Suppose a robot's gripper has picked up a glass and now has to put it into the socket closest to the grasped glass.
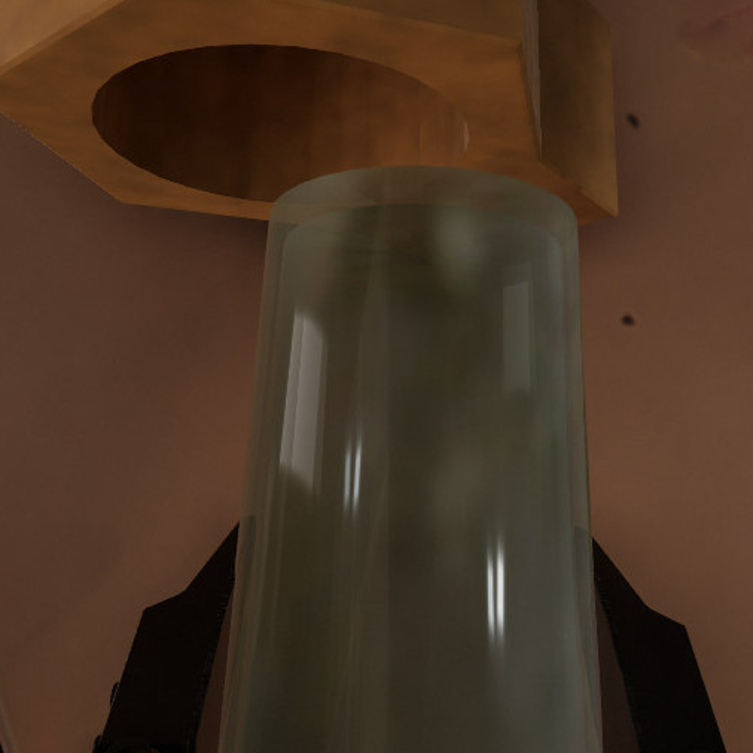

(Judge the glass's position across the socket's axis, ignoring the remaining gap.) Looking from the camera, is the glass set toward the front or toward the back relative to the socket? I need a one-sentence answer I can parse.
It is set toward the back.
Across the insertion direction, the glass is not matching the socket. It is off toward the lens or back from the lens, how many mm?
Back from the lens, 23 mm.
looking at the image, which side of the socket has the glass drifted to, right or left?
right
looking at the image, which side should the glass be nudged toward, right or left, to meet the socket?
left
